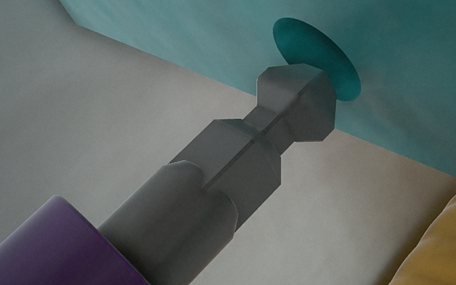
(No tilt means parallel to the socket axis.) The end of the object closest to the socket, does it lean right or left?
It leans right.
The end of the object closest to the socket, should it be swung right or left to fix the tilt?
It should be swung left.
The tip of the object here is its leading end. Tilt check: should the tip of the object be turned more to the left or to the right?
left
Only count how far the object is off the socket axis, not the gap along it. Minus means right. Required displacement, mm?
1.5 mm
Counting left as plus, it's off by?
-1.5 mm
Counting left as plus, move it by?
1.5 mm
